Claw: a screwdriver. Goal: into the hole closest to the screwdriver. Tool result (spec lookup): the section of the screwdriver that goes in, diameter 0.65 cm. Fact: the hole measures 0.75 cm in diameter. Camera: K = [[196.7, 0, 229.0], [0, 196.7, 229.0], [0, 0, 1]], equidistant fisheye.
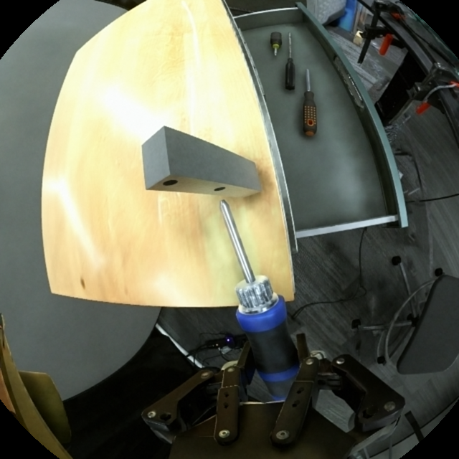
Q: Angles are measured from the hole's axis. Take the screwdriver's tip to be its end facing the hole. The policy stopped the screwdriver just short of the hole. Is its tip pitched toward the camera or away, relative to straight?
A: Its tip is pitched toward the camera.
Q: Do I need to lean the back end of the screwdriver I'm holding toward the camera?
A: Yes.
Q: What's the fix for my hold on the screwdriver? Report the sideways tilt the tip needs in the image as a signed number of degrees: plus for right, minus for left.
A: 7.2°
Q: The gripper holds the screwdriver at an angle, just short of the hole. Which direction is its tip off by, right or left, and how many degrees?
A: Left, 7.2 degrees
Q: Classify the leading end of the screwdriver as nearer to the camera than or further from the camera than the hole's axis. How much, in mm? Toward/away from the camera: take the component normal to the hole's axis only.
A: Hard to tell from this view: probably between 6 mm nearer and 5 mm further. I'd look again from closer, or from another side.
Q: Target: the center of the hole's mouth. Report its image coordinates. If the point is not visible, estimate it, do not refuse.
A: (219, 189)
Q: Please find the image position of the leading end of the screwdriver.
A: (221, 200)
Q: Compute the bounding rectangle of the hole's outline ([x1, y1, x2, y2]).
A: [214, 187, 225, 190]
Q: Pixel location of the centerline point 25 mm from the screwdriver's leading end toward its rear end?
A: (234, 236)
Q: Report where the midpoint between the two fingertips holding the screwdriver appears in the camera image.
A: (277, 346)
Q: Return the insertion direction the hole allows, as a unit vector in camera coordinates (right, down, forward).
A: [-0.21, -0.98, 0.04]
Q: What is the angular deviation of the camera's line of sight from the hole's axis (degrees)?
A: 75.6
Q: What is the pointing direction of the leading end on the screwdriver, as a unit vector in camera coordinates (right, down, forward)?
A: [-0.33, -0.94, -0.04]
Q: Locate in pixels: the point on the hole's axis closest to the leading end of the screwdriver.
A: (222, 199)
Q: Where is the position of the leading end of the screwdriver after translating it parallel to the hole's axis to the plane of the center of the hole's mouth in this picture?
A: (219, 190)
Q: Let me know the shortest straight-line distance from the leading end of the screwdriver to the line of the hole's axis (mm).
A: 3
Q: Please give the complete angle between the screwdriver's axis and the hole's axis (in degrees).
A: 8.6
